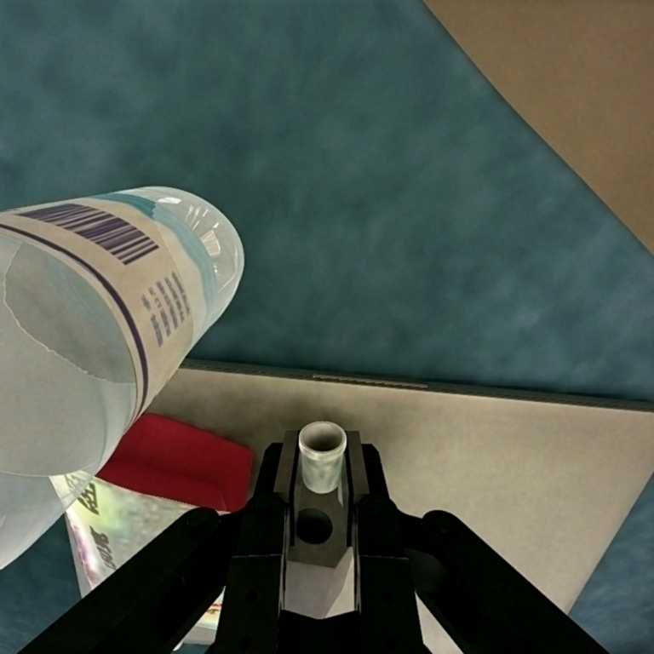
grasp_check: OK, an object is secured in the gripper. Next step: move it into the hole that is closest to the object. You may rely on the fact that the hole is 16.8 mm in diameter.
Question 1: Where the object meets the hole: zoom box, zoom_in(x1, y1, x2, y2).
zoom_in(190, 400, 390, 600)
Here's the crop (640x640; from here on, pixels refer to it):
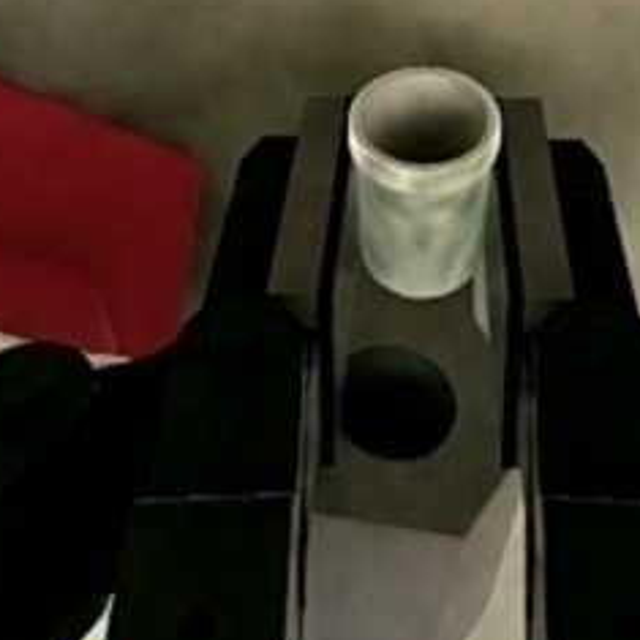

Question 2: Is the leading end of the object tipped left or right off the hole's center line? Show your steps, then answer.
Leading end at [422, 254]
20 mm back along its center line: [424, 128]
If it were straight, that would be at [451, 124]
The difference has a component of 25.2 px left
At about 8.77 px/mm, that's 25.2 / 8.77 = 2.9 mm
Its tail end leans asin(2.9 / 20) = 8° that way, so its leading end points right
=> right

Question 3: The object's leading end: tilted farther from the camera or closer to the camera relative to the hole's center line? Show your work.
If it were straight, the object would be seen about 45° from end-on
It's seen about 41° from end-on
Its tail end leans 45 - 41 = 4° closer to the camera, so its leading end points farther from the camera
=> farther

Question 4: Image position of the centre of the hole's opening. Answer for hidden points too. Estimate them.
[392, 399]

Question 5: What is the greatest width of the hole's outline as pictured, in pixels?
131 px

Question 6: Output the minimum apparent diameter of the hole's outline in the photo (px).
112 px

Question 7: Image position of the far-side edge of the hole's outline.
[404, 347]

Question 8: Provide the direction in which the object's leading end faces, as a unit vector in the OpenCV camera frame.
[-0.02, 0.89, 0.45]

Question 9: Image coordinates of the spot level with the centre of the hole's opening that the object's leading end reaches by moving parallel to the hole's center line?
[389, 399]

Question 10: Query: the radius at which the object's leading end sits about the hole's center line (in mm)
0.4 mm
